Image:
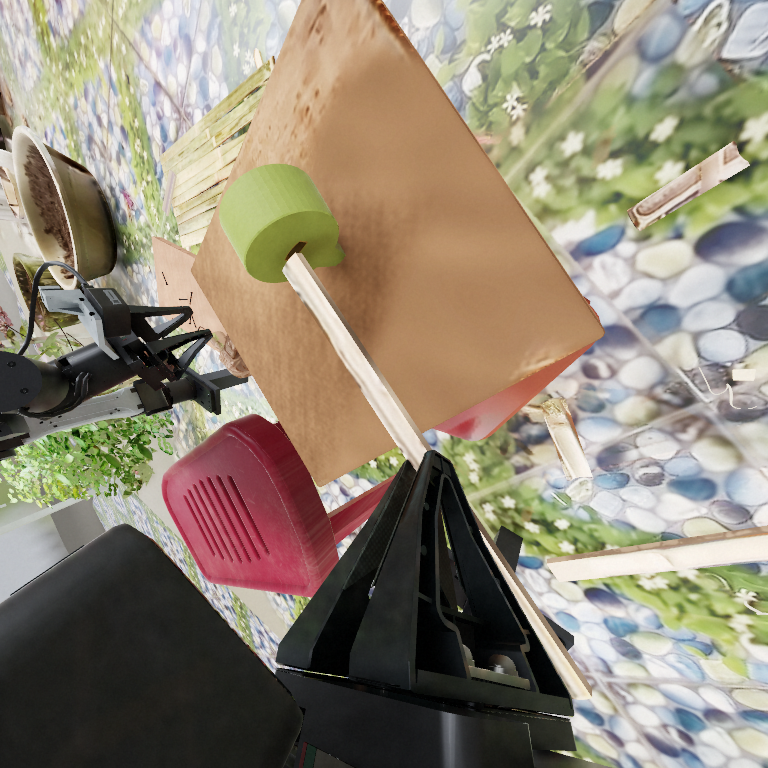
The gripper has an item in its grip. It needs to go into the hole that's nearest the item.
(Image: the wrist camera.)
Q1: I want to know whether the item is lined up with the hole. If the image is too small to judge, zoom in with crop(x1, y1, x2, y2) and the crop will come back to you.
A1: crop(210, 200, 350, 340)
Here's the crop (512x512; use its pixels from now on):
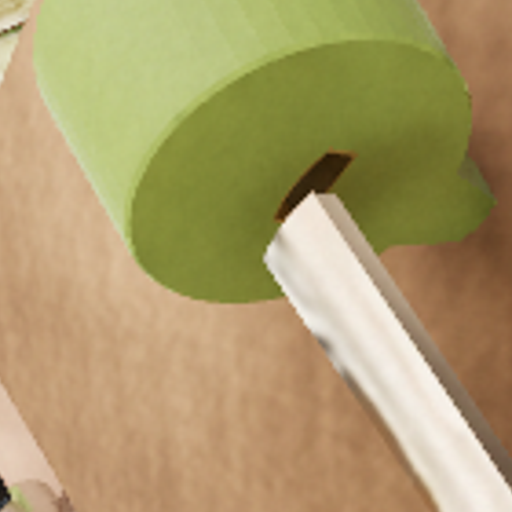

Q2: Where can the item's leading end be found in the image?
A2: (295,227)

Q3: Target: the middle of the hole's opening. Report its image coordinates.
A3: (311,187)

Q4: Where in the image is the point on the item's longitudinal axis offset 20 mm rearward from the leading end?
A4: (377,351)

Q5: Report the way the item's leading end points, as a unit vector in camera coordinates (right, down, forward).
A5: [-0.55, -0.83, 0.04]

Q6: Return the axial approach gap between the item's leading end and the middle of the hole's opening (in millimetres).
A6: 6.0

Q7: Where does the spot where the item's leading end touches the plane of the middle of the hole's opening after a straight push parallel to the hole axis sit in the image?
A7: (273,189)

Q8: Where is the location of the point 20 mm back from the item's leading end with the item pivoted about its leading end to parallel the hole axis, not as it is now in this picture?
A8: (369,355)

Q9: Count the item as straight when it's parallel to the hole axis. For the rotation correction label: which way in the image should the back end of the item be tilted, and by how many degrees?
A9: Left, 3°

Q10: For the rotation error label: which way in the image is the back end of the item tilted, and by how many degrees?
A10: Right, 3°

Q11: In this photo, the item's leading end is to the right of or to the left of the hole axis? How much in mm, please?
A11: 4.5 mm left

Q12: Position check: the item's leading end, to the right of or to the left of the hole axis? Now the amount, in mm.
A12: 4.5 mm left

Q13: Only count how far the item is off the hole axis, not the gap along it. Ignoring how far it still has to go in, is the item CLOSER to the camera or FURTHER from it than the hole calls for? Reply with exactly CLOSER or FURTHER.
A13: CLOSER

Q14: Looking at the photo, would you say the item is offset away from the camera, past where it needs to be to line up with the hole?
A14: No

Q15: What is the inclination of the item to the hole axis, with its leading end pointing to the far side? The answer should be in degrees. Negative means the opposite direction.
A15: 0
